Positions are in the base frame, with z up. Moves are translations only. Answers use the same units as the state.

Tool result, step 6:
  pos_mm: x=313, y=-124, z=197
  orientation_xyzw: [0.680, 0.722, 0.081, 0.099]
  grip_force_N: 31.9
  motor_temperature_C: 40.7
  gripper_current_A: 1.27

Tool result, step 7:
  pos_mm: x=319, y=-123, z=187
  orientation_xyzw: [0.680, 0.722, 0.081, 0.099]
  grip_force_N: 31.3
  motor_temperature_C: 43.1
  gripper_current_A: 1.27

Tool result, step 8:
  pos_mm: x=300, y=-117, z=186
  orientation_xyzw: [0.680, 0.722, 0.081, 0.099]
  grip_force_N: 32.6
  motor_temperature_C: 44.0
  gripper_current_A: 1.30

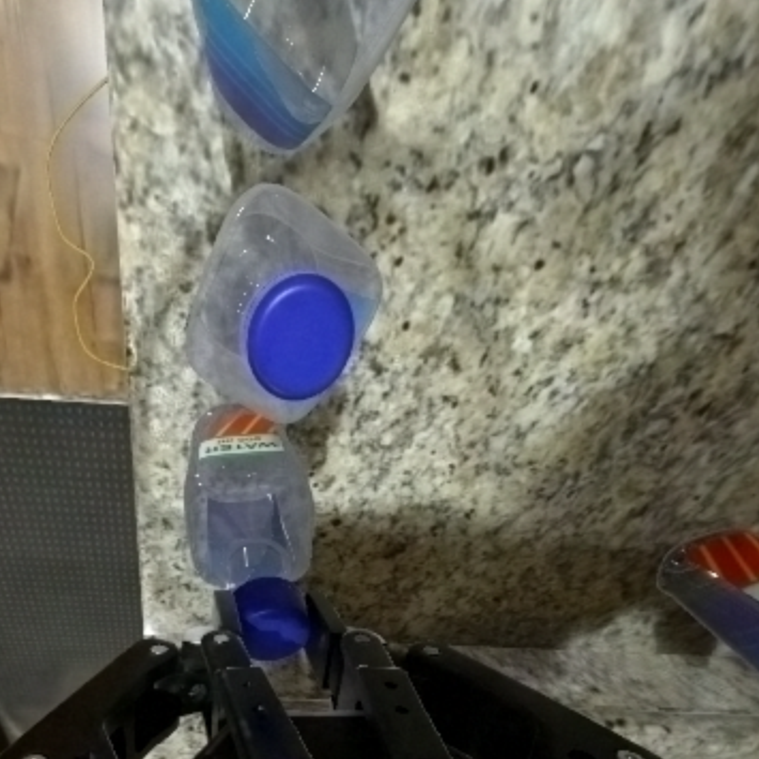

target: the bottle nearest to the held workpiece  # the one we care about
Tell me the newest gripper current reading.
1.30 A

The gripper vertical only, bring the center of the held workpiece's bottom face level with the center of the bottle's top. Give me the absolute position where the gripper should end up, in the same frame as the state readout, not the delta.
x=300, y=-117, z=174
